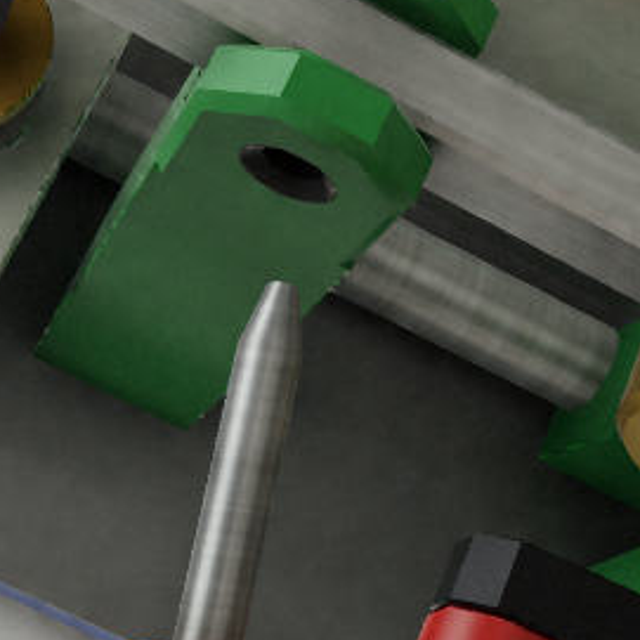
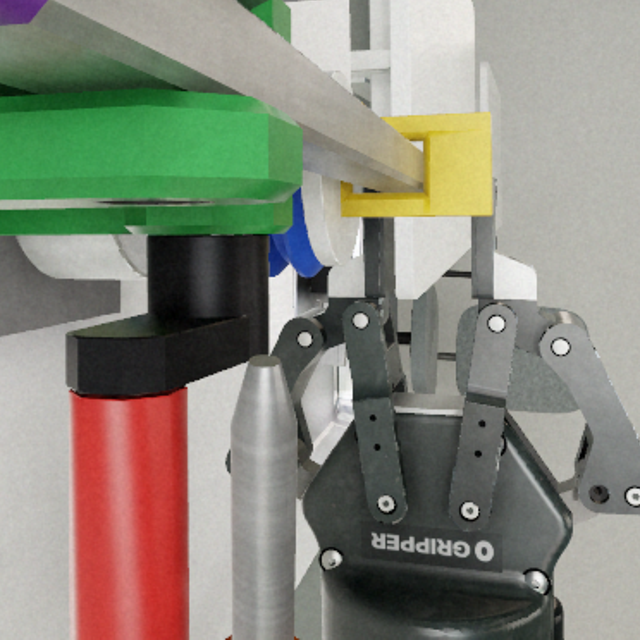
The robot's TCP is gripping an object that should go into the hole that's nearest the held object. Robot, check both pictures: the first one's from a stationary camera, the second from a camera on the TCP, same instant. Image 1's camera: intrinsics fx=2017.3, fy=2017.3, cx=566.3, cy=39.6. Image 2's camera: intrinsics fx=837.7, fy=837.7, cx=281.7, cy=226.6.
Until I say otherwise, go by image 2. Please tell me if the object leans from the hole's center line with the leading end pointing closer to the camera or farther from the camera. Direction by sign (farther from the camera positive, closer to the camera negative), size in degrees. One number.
-15
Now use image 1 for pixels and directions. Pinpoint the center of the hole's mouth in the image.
[287, 174]
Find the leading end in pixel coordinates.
[283, 286]
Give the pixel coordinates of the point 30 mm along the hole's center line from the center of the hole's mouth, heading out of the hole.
[153, 445]
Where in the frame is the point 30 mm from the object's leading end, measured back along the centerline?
[213, 619]
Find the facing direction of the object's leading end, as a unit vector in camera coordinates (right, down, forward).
[0.15, -0.92, 0.37]
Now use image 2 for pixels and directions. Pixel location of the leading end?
[264, 361]
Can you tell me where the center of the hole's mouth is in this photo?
[154, 202]
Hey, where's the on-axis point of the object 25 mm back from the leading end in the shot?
[263, 605]
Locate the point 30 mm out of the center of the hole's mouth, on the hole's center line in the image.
[155, 549]
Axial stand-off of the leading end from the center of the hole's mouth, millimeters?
13.9 mm
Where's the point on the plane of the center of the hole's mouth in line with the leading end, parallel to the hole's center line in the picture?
[263, 202]
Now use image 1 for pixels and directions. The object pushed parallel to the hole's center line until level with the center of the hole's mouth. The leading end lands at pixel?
[343, 161]
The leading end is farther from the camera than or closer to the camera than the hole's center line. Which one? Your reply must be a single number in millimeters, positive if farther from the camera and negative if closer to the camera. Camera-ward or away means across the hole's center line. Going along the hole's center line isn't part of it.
-8.5
